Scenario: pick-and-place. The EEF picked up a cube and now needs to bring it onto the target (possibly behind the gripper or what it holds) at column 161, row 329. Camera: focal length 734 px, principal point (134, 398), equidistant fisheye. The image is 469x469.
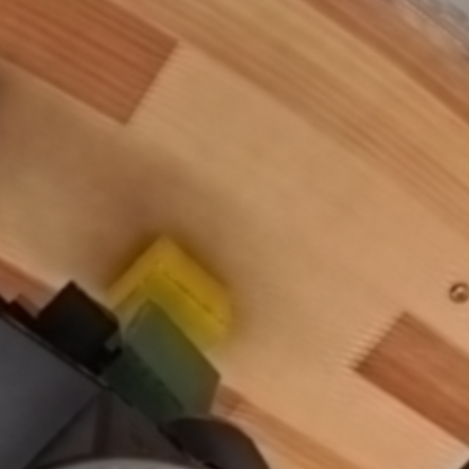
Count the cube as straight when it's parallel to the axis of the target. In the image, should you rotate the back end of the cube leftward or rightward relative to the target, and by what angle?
Rightward, 9°
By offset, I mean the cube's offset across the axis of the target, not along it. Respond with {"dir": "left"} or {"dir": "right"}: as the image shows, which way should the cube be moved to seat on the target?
{"dir": "right"}
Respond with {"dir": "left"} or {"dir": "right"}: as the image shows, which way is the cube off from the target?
{"dir": "left"}
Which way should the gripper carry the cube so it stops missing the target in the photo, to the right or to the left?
It should carry it to the right.
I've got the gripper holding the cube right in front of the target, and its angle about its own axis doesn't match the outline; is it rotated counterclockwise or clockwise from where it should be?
It's rotated 5° clockwise from where it should be.
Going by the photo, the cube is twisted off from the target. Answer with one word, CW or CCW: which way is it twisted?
CW
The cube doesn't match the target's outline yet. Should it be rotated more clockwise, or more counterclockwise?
It should be rotated more counterclockwise.
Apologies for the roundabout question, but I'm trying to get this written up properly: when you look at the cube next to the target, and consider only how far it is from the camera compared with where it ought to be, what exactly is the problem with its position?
It's too close to the camera
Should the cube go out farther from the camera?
Yes
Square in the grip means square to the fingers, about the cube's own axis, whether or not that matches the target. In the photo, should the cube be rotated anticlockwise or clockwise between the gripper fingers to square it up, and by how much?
It should be rotated 5° anticlockwise between the fingers.
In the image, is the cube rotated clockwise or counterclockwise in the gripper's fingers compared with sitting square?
clockwise
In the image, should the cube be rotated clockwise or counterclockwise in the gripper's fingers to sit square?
counterclockwise
